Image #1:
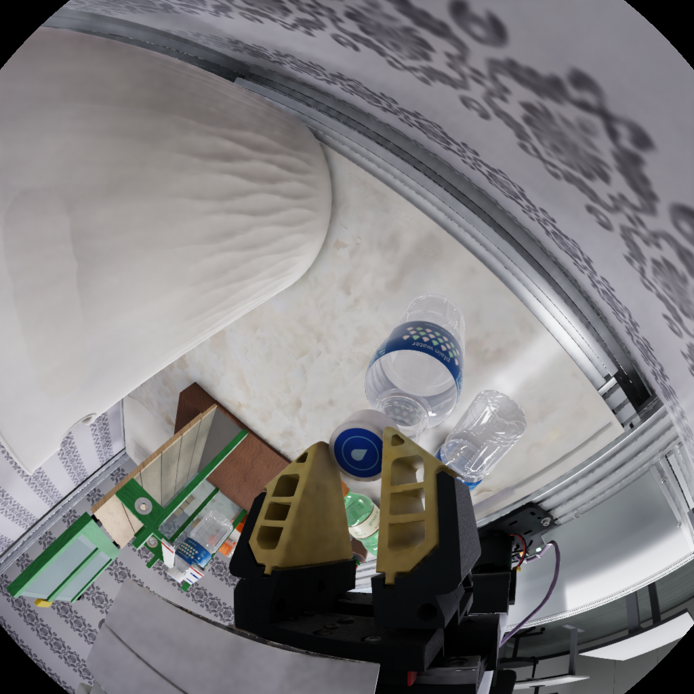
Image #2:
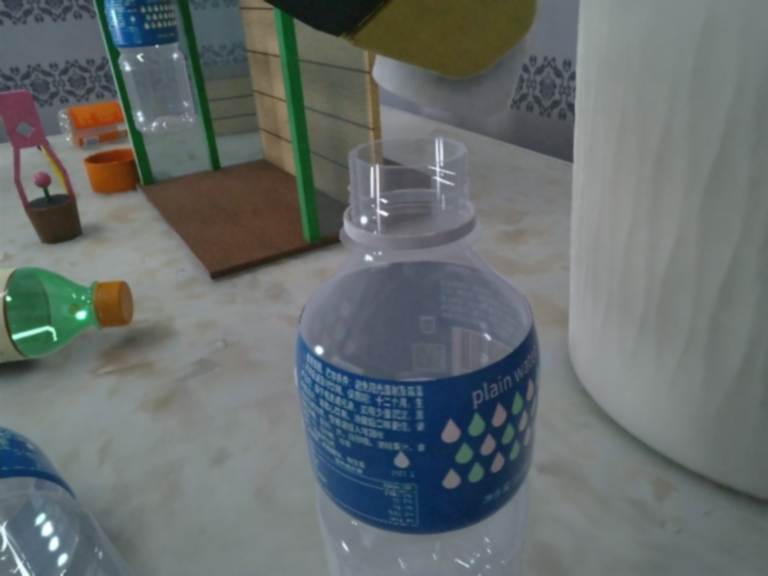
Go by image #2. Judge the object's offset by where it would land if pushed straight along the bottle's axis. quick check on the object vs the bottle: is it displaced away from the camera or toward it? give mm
away from the camera, 6.6 mm

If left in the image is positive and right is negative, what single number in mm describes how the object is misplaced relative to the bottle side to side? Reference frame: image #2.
-7.9 mm

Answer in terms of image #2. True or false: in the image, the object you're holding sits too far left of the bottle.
False

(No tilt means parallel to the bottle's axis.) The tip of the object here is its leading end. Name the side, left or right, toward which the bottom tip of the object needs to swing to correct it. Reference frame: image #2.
right

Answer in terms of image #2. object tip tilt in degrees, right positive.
-16

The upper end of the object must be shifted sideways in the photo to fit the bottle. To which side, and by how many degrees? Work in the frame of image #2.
Left, 16°

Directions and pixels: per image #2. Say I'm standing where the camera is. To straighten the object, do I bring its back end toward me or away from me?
Away

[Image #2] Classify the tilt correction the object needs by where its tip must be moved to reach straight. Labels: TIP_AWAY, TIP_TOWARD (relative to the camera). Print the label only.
TIP_TOWARD

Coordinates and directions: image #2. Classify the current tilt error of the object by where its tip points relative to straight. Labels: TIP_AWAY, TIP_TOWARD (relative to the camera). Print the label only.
TIP_AWAY
